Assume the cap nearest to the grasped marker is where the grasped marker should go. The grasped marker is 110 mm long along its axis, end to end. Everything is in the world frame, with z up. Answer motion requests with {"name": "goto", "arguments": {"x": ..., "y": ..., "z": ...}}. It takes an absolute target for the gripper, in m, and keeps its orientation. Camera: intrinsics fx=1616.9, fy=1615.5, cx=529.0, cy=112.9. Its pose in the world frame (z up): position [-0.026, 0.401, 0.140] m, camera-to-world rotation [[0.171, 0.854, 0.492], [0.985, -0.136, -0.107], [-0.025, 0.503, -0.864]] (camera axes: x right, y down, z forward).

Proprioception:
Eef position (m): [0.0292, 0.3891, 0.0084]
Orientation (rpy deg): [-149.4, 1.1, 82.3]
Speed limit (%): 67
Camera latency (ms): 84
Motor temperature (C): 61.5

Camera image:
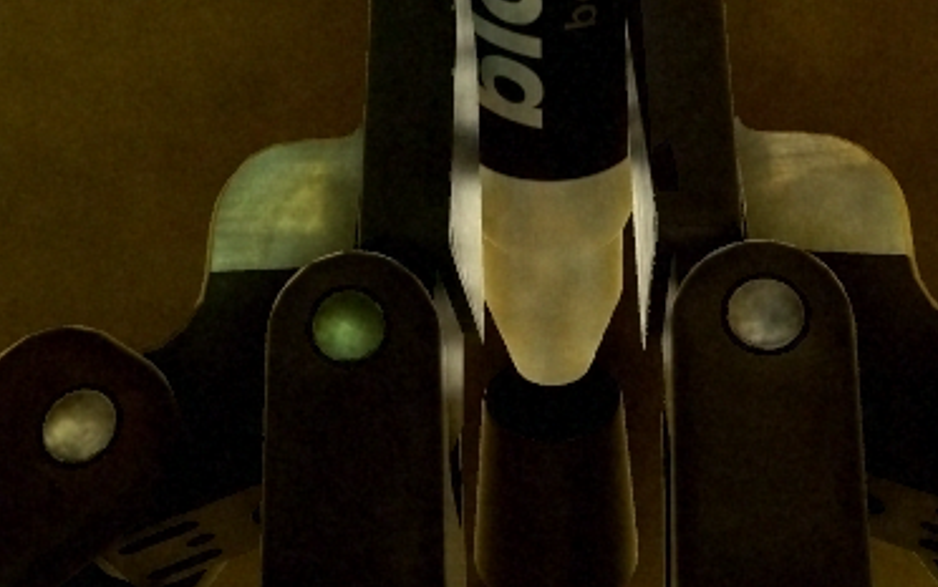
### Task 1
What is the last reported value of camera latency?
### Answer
84 ms

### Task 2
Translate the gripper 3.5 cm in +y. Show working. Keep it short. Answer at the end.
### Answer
Now at [0.0292, 0.3891, 0.0084]
Move by [0.0000, 0.0350, 0.0000]
x: 0.0292 + 0.0000 = 0.0292
y: 0.3891 + 0.0350 = 0.4241
z: 0.0084 + 0.0000 = 0.0084
Final answer: {"name": "goto", "arguments": {"x": 0.0292, "y": 0.4241, "z": 0.0084}}

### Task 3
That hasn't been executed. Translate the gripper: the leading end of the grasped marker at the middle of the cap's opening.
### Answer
{"name": "goto", "arguments": {"x": 0.0362, "y": 0.3879, "z": 0.0061}}
